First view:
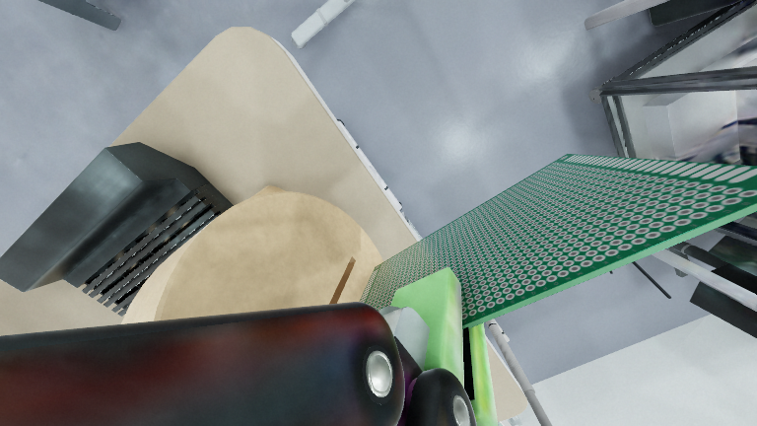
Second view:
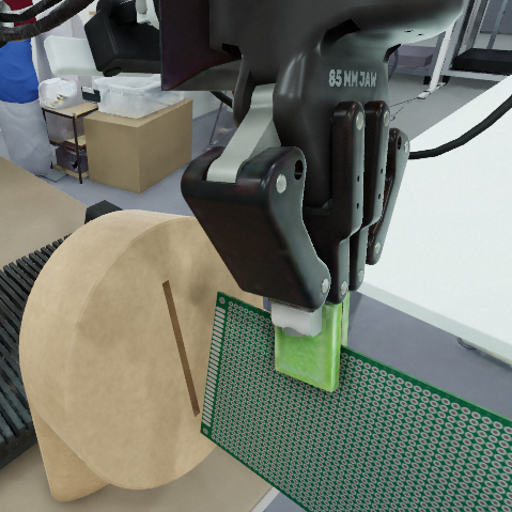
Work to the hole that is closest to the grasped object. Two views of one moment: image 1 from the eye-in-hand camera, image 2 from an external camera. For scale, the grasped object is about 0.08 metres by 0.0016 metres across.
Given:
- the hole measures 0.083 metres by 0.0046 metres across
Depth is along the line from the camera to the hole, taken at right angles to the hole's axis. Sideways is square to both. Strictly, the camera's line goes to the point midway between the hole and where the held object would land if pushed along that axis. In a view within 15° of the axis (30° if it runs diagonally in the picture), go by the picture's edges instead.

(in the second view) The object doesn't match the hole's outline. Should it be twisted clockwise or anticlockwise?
anticlockwise

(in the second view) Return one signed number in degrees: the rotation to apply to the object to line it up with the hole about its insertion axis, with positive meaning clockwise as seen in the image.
-13

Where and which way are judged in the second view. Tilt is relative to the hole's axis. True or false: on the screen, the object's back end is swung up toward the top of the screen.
False

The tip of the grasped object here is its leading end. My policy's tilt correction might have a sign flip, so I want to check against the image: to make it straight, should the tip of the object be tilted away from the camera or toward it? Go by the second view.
The tip should be tilted away from the camera.

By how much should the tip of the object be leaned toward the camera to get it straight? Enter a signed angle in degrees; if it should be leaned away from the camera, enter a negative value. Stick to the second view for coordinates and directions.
-11°

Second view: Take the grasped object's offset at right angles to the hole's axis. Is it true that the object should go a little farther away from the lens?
Yes

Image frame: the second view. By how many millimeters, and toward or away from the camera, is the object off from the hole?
1.5 mm toward the camera.
